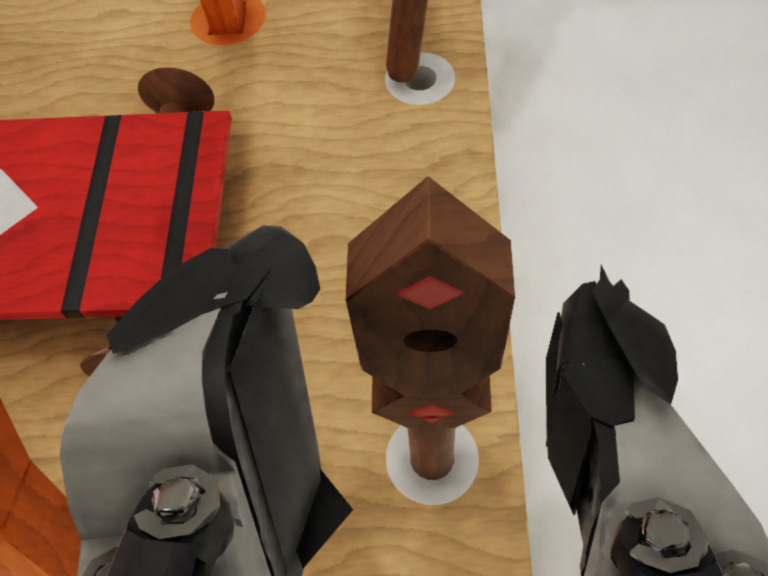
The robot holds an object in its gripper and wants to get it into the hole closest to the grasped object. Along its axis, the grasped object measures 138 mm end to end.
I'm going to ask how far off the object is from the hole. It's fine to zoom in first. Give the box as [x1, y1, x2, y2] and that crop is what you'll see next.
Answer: [320, 0, 460, 140]
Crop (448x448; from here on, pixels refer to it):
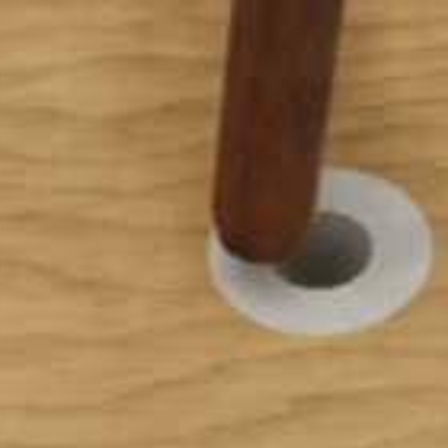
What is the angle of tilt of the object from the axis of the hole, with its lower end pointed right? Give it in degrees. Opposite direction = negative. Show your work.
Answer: Lower end at [259, 239]
20 mm back along its center line: [279, 75]
If it were straight, that would be at [251, 91]
The difference has a component of 28.6 px right
At about 10.15 px/mm, that's 28.6 / 10.15 = 2.8 mm
Its rear end leans asin(2.8 / 20) = 8° that way, so its lower end points left
=> -8
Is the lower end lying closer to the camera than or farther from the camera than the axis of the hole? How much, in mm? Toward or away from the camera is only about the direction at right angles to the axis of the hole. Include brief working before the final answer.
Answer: Lower end at [259, 239], hole at [320, 249]
Gap along the axis ≈ 3.5 mm
Pushed straight in, it lands at [260, 262]
Its miss has a component of 10.1 px closer to the camera
Scale that way ≈ 6.98 px/mm
Offset = 10.1 / 6.98 = 1.4 mm
=> 1.4 mm closer
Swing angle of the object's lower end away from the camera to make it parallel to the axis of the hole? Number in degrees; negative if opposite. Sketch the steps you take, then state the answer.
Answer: If it were straight, the object would be seen about 44° from end-on
It's seen about 52° from end-on
Its rear end leans 52 - 44 = 8° farther from the camera, so its lower end points closer to the camera
=> +8
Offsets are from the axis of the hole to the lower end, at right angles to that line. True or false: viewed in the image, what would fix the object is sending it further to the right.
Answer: True
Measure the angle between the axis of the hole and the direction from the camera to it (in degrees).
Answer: 44
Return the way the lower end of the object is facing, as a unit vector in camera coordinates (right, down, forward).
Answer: [-0.08, 0.58, 0.81]
